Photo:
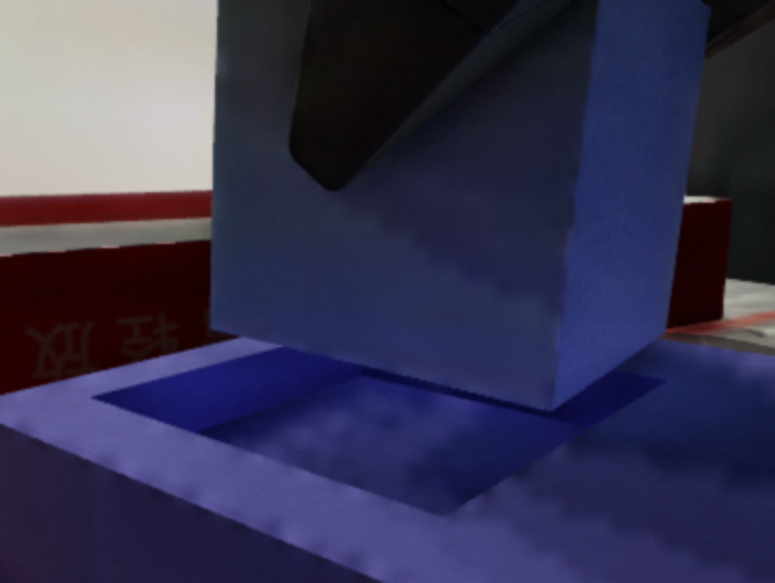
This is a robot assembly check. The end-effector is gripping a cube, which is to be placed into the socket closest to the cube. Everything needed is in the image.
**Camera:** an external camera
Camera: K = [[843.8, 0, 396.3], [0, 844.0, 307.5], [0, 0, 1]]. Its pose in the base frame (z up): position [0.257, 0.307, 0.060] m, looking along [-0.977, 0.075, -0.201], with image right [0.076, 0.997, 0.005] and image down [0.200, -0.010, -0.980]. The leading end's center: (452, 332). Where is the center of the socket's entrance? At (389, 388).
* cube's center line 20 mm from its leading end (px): (461, 220)
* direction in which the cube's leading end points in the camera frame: [-0.07, 0.97, 0.21]
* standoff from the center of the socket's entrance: 4 mm
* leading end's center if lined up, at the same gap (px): (389, 363)
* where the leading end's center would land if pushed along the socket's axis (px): (451, 354)
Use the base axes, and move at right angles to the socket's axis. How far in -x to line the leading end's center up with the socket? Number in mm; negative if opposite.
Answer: -20
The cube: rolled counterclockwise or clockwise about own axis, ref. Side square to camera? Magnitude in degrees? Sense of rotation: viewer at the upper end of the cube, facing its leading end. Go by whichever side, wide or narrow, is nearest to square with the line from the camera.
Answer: 27° clockwise
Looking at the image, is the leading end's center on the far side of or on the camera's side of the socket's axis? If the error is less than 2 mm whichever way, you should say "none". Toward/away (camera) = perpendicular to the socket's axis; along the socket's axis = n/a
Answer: far side
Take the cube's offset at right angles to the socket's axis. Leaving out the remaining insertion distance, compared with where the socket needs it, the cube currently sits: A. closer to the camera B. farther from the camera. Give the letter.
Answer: B
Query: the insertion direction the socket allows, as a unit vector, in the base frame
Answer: [0.00, 0.00, -1.00]
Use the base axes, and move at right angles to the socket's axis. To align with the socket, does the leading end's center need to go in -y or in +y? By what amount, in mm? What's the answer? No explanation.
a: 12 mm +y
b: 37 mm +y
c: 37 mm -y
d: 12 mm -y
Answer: d
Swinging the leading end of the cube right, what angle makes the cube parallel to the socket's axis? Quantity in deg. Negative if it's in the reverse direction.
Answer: 4
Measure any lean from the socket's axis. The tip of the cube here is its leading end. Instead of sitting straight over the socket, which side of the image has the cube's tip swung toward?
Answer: Left
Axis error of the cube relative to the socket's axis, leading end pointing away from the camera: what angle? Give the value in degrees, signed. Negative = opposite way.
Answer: 1
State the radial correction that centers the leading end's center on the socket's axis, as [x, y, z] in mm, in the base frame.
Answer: [19.8, -12.5, 0.0]
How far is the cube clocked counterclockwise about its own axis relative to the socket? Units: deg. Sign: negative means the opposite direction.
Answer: 7
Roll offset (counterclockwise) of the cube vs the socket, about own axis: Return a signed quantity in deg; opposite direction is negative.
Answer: 7
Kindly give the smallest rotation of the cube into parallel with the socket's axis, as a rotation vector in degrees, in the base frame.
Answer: [4, -1, 0]
